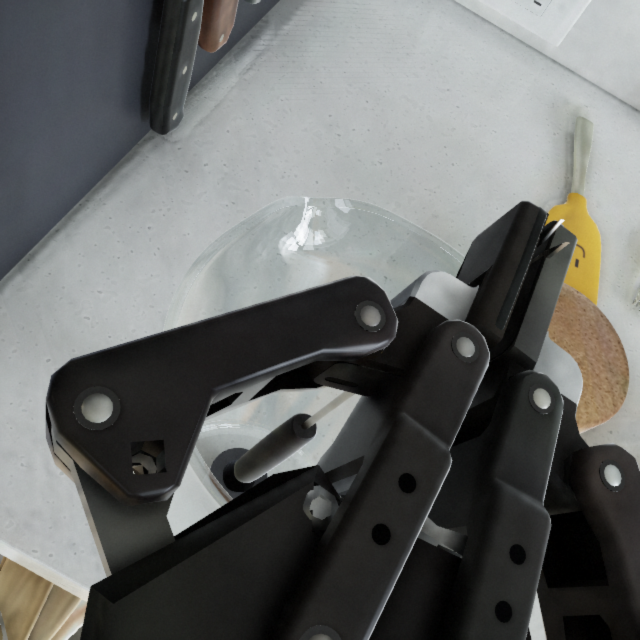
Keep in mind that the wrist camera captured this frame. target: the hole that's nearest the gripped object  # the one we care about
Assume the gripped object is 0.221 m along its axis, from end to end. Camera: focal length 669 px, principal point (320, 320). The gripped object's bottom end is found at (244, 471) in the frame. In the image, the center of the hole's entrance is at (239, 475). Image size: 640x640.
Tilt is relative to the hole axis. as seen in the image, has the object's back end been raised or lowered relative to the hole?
it's been lowered.
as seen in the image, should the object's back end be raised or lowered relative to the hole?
it should be raised.
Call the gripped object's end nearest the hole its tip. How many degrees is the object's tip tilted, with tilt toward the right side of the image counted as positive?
-5°
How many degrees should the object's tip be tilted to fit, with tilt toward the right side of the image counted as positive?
5°
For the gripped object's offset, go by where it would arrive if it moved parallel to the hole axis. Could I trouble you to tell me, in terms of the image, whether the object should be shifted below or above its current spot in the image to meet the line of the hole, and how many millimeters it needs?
Above, 3 mm
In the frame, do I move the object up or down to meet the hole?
up
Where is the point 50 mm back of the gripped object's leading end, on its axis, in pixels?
(280, 444)
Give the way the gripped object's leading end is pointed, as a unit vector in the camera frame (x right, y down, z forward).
[-0.39, 0.41, 0.83]
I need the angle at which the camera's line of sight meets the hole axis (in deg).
20 degrees
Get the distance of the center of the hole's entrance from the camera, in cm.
34.5 cm
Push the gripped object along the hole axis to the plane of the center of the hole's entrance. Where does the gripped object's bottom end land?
(237, 481)
